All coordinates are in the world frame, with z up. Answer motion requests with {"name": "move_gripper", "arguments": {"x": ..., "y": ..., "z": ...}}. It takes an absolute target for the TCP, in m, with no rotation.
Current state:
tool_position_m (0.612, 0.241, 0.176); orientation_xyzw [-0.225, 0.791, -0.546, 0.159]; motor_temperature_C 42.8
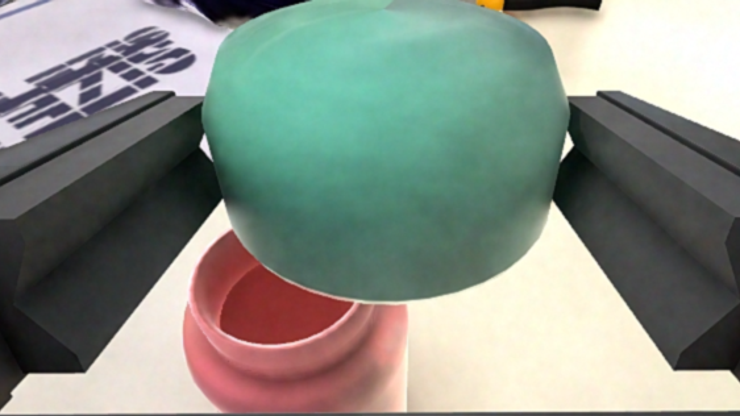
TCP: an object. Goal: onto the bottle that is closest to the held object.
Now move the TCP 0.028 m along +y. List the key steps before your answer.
Now at (0.612, 0.241, 0.176)
Move by (0.000, 0.028, 0.000)
x: 0.612 + 0.000 = 0.612
y: 0.241 + 0.028 = 0.269
z: 0.176 + 0.000 = 0.176
Answer: {"name": "move_gripper", "arguments": {"x": 0.612, "y": 0.269, "z": 0.176}}
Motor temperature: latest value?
42.8 C
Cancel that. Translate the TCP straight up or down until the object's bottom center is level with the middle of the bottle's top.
{"name": "move_gripper", "arguments": {"x": 0.612, "y": 0.241, "z": 0.138}}
